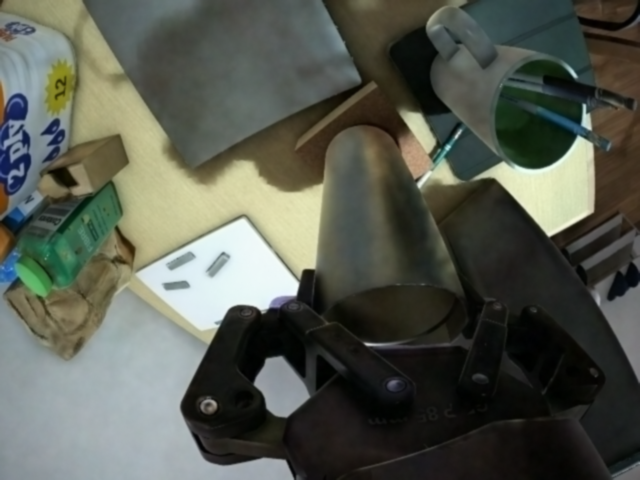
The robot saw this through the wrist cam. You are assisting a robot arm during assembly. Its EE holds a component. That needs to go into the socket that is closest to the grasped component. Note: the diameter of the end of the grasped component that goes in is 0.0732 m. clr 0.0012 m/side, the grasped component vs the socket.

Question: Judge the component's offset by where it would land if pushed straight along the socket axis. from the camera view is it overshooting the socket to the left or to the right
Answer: to the left

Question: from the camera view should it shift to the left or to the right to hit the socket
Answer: to the right

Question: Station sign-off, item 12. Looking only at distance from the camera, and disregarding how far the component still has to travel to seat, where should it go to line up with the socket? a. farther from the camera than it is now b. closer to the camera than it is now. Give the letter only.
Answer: a

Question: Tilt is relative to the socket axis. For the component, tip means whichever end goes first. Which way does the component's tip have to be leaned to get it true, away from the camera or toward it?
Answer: Away

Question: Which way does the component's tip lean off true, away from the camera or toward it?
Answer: Toward
